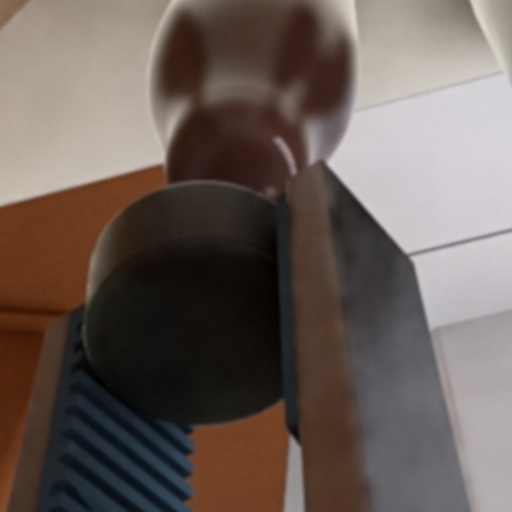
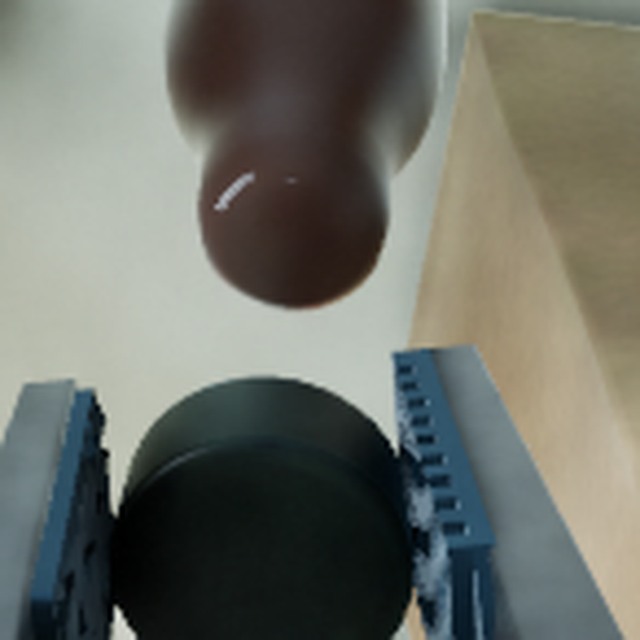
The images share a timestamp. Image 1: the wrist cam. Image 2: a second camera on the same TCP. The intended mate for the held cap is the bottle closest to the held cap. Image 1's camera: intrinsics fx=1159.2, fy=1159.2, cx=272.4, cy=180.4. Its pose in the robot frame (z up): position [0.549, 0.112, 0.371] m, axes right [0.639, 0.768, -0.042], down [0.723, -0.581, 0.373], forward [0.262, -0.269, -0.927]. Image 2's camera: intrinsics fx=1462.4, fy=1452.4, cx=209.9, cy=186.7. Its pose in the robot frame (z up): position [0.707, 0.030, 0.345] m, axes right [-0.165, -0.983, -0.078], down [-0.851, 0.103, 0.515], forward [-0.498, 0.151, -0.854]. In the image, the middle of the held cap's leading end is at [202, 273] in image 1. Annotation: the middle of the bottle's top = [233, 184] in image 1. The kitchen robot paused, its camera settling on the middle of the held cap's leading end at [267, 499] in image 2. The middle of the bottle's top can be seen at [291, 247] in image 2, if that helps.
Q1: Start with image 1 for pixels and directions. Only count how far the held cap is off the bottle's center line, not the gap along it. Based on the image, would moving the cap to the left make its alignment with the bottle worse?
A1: Yes

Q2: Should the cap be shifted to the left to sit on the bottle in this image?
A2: No

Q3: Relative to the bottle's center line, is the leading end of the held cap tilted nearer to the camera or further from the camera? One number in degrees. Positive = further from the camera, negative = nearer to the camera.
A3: -8

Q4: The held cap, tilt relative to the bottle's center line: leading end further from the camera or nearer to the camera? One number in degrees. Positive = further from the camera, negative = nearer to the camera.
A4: -8

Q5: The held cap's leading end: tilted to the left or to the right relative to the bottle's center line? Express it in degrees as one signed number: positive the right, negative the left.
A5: -8

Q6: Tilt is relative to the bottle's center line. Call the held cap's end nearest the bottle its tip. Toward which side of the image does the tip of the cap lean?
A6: Left

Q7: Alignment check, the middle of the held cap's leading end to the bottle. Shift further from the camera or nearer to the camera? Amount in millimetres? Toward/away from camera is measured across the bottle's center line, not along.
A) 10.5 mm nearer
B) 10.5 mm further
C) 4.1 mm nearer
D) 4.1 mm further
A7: D
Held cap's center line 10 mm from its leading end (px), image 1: [203, 317]
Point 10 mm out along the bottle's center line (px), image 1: [229, 205]
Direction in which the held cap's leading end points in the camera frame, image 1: [-0.07, -0.52, 0.85]
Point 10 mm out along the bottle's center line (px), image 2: [289, 289]
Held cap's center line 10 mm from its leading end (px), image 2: [262, 550]
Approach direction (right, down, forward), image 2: [0.08, -0.51, 0.85]
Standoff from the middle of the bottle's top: 44.9 mm
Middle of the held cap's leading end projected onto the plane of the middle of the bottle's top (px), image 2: [281, 273]
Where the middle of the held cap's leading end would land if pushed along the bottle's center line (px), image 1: [227, 160]

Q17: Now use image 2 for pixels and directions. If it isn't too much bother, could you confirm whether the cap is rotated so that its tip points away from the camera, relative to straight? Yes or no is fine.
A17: Yes

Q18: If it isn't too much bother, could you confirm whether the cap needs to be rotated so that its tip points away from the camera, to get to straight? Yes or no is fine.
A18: No

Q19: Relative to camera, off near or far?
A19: Far

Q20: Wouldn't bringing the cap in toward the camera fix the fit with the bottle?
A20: Yes
